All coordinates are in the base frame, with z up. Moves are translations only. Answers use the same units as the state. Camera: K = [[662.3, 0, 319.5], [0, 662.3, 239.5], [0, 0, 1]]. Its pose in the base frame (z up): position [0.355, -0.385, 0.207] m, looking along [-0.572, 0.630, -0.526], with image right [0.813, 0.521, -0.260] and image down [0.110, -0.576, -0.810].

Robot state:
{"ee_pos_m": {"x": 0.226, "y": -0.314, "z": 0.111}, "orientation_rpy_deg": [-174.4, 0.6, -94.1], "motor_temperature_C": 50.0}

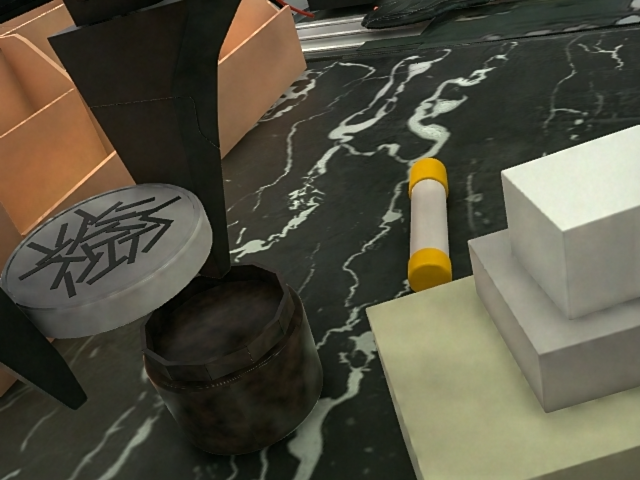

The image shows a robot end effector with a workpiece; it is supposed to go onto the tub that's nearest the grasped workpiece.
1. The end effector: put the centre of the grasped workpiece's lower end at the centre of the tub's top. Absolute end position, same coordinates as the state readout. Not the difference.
{"x": 0.231, "y": -0.297, "z": 0.084}
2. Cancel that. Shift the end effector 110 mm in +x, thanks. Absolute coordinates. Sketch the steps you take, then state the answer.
Now at {"x": 0.226, "y": -0.314, "z": 0.111}
Move by {"x": 0.110, "y": 0.000, "z": 0.000}
x: 0.226 + 0.110 = 0.336
y: -0.314 + 0.000 = -0.314
z: 0.111 + 0.000 = 0.111
Final answer: {"x": 0.336, "y": -0.314, "z": 0.111}
